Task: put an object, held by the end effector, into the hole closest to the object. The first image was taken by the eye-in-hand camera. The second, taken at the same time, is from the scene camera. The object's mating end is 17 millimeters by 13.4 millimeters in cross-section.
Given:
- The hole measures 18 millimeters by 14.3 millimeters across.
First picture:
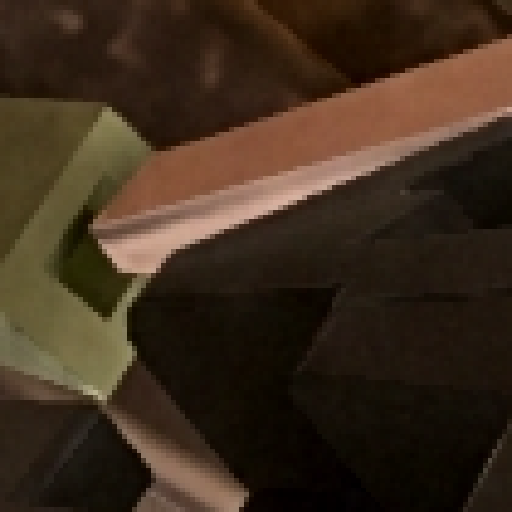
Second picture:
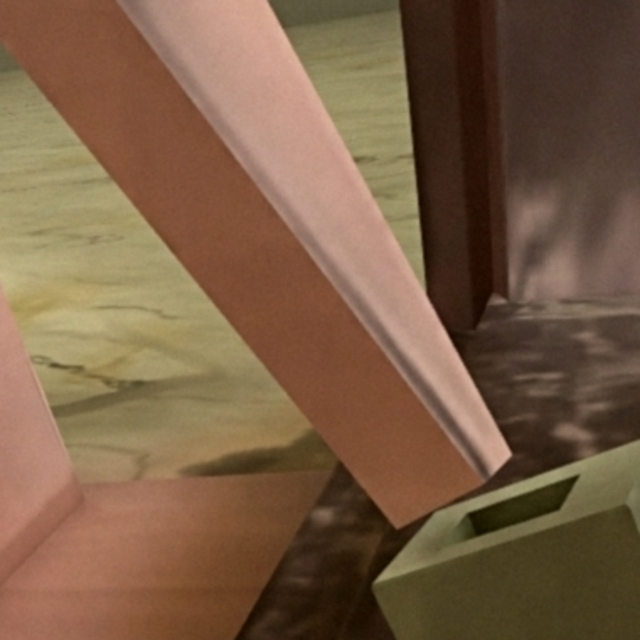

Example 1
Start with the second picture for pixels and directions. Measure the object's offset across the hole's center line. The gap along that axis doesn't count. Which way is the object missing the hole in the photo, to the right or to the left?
It's missing it to the left.

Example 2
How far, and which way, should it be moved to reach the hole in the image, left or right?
6.0 mm right

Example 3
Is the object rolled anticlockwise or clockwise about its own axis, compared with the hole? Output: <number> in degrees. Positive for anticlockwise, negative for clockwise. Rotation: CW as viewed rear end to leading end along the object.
-14

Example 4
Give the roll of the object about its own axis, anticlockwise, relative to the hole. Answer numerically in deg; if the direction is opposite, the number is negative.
-14

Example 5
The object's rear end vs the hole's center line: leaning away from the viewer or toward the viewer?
away

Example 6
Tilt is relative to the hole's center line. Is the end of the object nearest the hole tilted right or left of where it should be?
right

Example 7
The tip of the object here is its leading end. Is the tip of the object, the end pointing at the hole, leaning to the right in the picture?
Yes
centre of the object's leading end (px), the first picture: (135, 212)
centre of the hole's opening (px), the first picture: (105, 247)
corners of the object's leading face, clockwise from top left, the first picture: (151, 154), (182, 199), (120, 272), (87, 226)
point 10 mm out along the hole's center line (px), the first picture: (141, 254)
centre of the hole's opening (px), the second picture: (509, 511)
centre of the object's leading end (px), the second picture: (453, 493)
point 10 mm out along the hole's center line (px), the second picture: (480, 444)
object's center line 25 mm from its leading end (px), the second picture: (348, 335)
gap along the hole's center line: 5.5 mm
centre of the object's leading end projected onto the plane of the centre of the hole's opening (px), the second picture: (468, 529)
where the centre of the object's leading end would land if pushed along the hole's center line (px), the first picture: (116, 209)
